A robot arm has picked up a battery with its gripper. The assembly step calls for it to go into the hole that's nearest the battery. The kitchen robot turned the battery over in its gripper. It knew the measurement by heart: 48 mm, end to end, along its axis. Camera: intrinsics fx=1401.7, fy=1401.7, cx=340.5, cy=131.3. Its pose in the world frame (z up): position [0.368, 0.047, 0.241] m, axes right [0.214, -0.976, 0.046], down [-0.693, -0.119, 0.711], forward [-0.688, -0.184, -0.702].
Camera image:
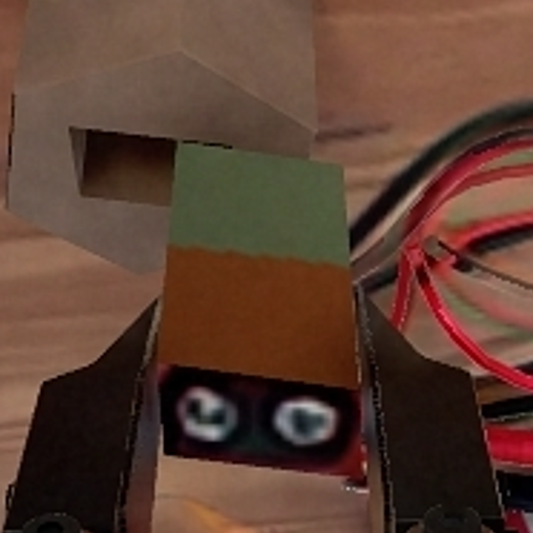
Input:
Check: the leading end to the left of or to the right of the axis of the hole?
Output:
right
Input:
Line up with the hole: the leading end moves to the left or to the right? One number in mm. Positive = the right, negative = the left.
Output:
-17
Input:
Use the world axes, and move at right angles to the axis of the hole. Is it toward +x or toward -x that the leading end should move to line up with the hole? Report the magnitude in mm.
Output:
-x, 11 mm
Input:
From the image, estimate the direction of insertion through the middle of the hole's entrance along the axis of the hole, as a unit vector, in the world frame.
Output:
[0.00, 0.00, -1.00]
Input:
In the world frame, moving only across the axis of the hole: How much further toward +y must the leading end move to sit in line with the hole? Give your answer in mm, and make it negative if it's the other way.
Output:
+16
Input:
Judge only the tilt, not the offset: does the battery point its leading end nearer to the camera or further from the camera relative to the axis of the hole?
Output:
further
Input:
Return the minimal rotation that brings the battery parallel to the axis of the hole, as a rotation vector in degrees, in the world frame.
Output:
[3, -10, 0]
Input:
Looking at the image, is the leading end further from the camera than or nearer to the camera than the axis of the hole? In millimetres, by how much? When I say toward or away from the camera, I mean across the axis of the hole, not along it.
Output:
nearer, 9 mm
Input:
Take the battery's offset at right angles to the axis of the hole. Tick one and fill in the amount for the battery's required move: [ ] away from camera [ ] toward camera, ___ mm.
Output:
Away from camera, 9 mm
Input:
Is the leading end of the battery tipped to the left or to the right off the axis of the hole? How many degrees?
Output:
right, 1°
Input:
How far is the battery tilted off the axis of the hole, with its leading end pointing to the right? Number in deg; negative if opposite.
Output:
+1
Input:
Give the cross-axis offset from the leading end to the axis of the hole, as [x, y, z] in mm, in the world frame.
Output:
[-11.3, 15.8, 0.0]
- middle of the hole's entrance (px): (157, 172)
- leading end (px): (264, 195)
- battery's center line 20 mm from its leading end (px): (264, 280)
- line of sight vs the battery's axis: 37°
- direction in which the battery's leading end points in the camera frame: [-0.04, -0.57, 0.82]
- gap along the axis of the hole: 13 mm
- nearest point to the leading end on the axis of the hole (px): (153, 231)
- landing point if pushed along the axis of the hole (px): (264, 136)
